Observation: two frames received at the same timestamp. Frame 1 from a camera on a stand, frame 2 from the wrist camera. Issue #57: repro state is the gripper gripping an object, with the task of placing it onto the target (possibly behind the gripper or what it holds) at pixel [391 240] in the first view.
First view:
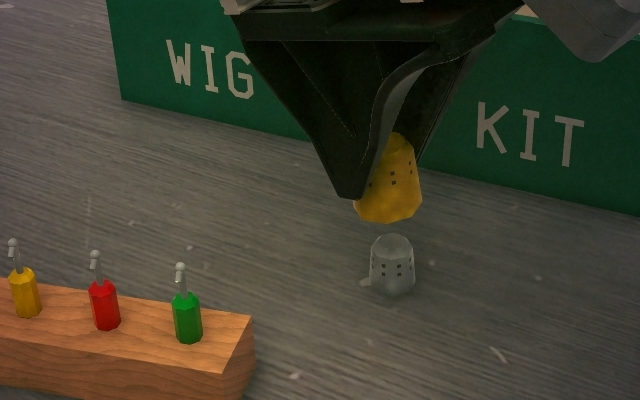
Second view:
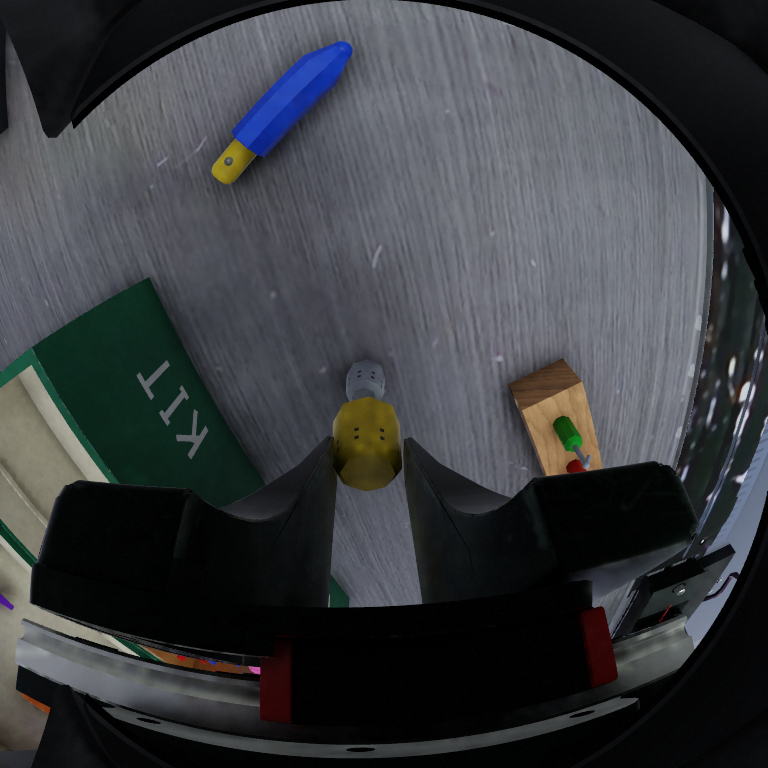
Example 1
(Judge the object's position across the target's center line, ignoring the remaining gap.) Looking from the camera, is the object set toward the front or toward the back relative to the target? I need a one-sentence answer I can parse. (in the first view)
It is set toward the front.
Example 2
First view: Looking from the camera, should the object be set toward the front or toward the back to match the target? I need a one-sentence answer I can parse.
It should be set toward the back.
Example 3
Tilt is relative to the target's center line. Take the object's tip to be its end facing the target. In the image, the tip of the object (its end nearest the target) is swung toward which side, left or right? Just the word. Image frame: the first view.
right
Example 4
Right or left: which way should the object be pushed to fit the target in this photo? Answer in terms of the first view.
It should be pushed to the right.
